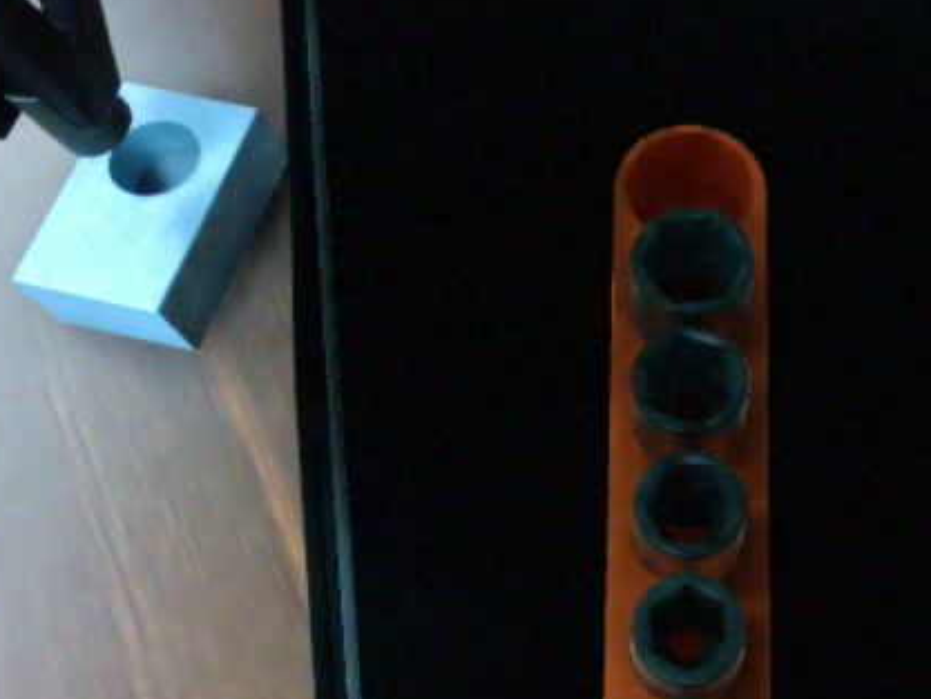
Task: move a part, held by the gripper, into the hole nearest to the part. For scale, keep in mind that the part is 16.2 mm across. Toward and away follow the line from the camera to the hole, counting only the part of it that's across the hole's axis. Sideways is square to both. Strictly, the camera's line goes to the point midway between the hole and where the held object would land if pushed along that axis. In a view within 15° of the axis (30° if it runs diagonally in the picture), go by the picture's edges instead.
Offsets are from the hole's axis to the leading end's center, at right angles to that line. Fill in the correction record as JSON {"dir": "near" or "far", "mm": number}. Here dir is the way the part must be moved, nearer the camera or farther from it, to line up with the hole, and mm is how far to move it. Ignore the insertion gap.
{"dir": "far", "mm": 3.5}
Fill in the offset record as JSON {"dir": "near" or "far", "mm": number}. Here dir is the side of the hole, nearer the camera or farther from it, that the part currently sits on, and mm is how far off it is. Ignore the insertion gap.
{"dir": "near", "mm": 3.5}
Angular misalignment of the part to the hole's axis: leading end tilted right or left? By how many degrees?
7° right
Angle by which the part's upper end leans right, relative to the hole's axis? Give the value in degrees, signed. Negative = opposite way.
-7
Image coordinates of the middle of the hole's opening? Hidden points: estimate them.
(154, 157)
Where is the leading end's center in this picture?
(98, 126)
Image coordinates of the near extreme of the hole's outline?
(178, 186)
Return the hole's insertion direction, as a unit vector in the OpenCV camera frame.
[0.01, 0.35, 0.94]
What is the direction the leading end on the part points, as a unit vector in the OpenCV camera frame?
[0.10, 0.26, 0.96]
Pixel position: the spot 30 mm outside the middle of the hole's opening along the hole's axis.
(78, 61)
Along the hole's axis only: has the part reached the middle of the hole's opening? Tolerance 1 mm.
no
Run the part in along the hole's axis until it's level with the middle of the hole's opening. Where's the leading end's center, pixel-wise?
(142, 179)
